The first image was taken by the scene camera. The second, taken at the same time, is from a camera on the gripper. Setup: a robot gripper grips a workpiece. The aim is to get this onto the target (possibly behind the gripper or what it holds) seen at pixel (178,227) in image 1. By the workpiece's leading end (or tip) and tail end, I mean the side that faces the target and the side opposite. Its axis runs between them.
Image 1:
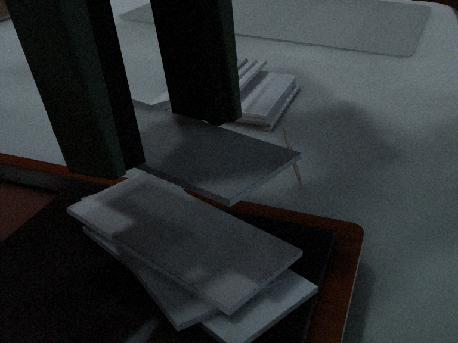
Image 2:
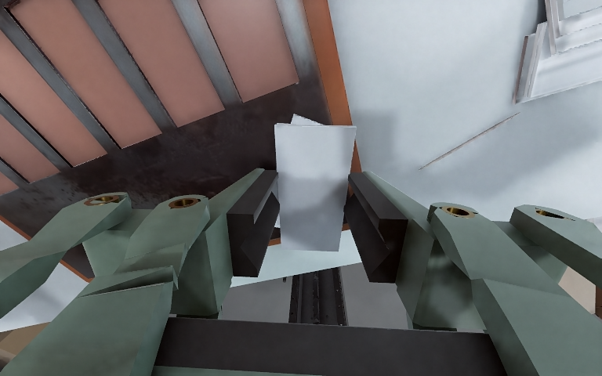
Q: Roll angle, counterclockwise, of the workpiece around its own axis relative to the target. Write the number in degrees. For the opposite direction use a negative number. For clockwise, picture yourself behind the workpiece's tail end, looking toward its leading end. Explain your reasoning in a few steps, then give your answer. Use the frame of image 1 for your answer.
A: Across its leading end, its midline runs from (94, 117) to (268, 181)
Matched to the target, that would run from (98, 116) to (264, 183)
So it's rolled about 3° counterclockwise
So: 3
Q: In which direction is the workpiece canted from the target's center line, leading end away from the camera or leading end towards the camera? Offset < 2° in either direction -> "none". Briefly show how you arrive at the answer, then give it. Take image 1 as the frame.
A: Leading end at (171, 145)
10 mm back along its center line: (169, 116)
If it were straight, that would be at (170, 117)
The difference has a component of 0.2 px away from the camera
At about 1.27 px/mm, that's 0.2 / 1.27 = 0.2 mm
Its tail end leans asin(0.2 / 10) = 1° that way, so its leading end points towards the camera
So: none
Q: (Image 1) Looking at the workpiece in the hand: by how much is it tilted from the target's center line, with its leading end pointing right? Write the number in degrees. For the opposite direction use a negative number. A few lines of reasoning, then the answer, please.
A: Leading end at (171, 145)
10 mm back along its center line: (169, 116)
If it were straight, that would be at (170, 117)
The difference has a component of 0.4 px left
At about 3.24 px/mm, that's 0.4 / 3.24 = 0.1 mm
Its tail end leans asin(0.1 / 10) = 1° that way, so its leading end points right
So: 1
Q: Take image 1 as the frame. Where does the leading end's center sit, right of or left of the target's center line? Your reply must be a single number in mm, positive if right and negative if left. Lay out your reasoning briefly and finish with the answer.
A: Leading end at (171, 145), target at (178, 227)
Gap along the axis ≈ 25.8 mm
Pushed straight on, it lands at (173, 213)
Its miss has a component of 3.6 px left
Scale that way ≈ 2.99 px/mm
Offset = 3.6 / 2.99 = 1.2 mm
So: -1.2
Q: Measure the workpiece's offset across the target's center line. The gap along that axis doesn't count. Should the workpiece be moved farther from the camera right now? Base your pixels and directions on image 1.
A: No
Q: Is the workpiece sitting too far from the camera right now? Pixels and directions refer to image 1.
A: Yes
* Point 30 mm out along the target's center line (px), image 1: (175, 145)
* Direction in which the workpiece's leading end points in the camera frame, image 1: [0.00, 0.88, 0.47]
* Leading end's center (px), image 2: (312, 197)
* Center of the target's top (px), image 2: (303, 183)
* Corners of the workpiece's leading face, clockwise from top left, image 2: (275, 124), (355, 125), (338, 249), (281, 246)
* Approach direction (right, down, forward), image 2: [0.05, -0.52, 0.85]
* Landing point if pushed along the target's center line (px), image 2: (312, 174)
